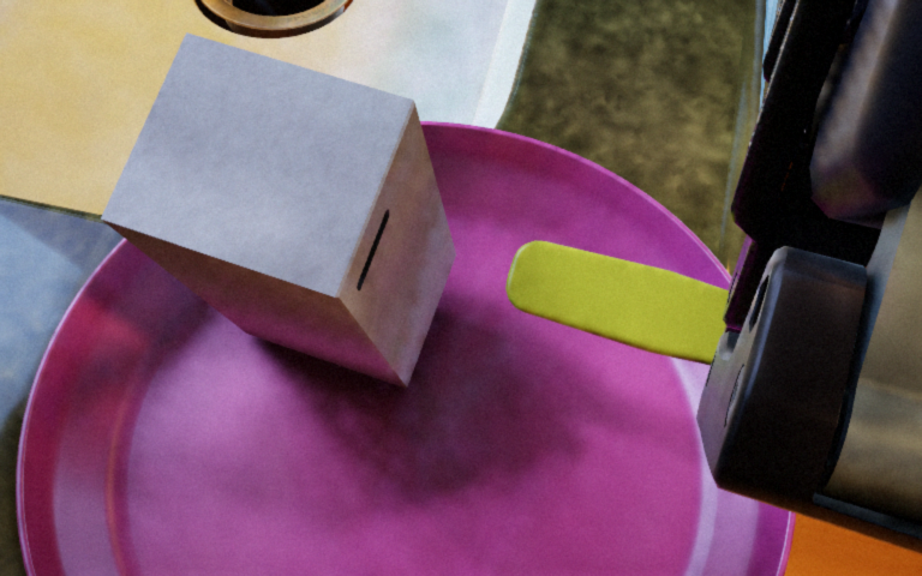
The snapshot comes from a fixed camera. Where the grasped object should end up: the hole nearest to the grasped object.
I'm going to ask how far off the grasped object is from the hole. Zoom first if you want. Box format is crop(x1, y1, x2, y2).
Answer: crop(220, 60, 720, 560)
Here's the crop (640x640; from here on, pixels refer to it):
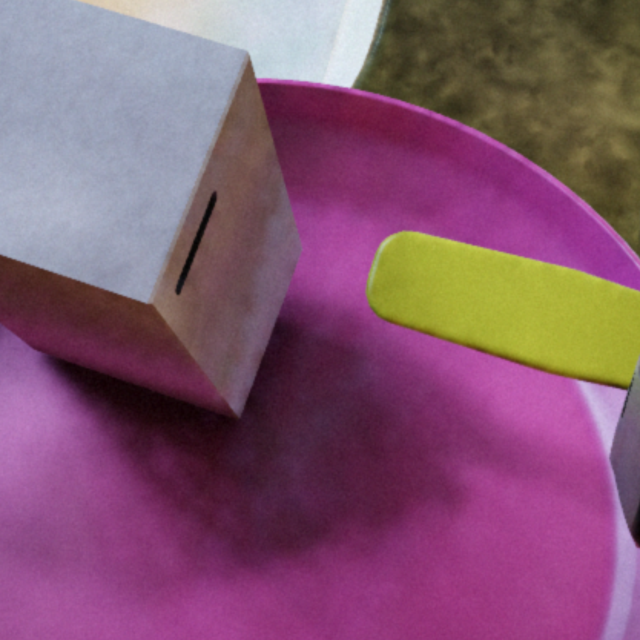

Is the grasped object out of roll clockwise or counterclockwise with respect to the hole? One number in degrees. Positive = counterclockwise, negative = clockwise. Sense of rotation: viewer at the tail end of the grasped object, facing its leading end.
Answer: +2

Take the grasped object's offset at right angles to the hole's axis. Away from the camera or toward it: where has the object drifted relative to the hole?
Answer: Away from it

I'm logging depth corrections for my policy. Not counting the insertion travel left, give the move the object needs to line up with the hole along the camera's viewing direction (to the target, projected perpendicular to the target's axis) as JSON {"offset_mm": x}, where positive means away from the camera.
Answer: {"offset_mm": -6.6}

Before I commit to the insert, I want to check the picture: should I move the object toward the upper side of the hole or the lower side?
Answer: Move it toward the lower side in the picture.

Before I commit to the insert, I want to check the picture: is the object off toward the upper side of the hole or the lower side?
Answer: It's off toward the upper side in the picture.

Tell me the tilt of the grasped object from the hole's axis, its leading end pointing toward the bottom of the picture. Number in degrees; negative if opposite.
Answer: +2

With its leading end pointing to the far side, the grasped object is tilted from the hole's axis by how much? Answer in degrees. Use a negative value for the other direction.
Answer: 0

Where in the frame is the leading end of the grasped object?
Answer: [371, 267]

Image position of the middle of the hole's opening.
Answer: [196, 242]

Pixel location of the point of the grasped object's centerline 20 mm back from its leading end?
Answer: [500, 305]

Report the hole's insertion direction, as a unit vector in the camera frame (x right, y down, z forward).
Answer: [-0.94, -0.31, 0.16]

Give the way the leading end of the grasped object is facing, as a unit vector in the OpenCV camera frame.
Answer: [-0.95, -0.28, 0.16]

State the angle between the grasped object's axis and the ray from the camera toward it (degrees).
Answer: 83 degrees

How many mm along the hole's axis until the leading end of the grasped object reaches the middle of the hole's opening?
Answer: 25.2 mm
